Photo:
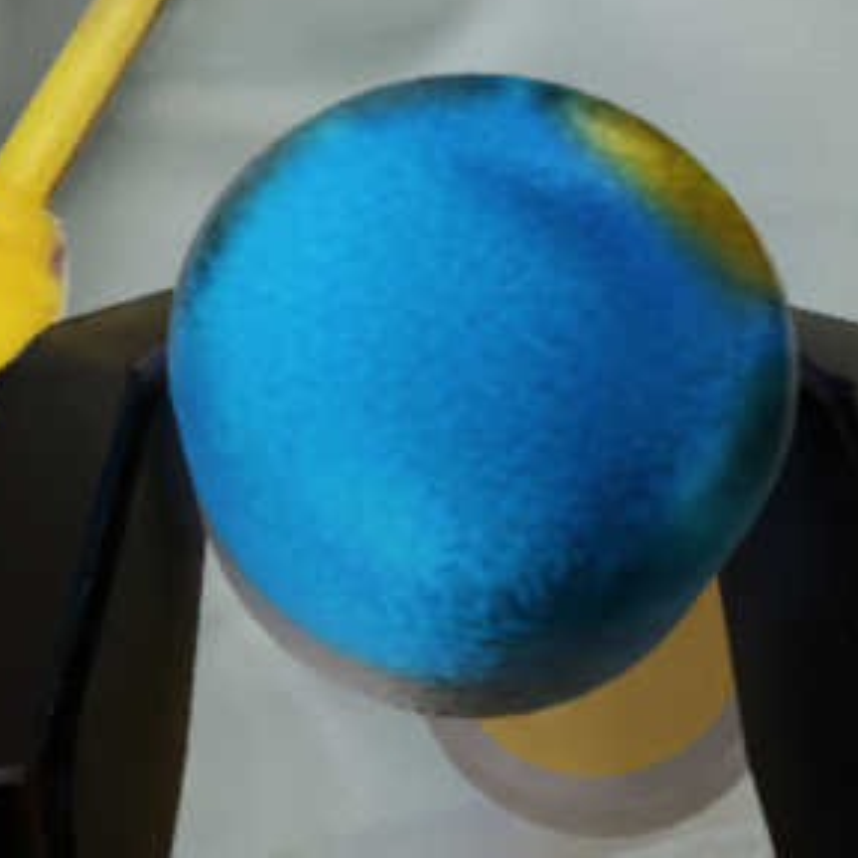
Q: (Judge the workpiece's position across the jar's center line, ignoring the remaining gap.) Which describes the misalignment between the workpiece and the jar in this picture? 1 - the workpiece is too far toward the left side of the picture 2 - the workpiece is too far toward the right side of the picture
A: 1
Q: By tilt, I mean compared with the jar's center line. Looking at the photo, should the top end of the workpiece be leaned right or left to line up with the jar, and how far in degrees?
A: Left, 11°
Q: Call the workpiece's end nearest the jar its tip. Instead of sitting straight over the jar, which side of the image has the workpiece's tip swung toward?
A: Left
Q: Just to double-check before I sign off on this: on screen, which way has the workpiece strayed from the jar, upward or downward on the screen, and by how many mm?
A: Upward, 7.5 mm
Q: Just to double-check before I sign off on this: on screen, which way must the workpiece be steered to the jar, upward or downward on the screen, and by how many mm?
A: Downward, 7.5 mm
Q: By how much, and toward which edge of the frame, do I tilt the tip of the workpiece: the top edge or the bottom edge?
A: 8° toward the top edge
